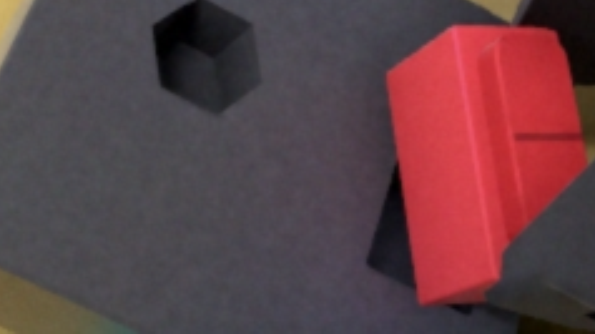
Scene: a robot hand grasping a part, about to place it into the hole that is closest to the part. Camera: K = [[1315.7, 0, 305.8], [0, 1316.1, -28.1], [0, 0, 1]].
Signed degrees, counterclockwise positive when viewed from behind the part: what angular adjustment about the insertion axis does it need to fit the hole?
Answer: -27.1

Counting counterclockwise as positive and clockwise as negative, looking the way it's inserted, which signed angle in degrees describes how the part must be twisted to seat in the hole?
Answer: -27.1°

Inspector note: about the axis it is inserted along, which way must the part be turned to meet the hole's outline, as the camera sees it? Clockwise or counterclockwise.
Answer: clockwise

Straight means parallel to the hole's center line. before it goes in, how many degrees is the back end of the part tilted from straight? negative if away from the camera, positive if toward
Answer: +2.6°

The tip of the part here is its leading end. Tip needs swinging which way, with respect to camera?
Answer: Toward the camera.

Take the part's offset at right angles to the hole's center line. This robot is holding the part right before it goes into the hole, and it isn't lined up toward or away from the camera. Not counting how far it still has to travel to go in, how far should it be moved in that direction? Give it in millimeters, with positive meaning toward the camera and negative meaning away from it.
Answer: -1 mm
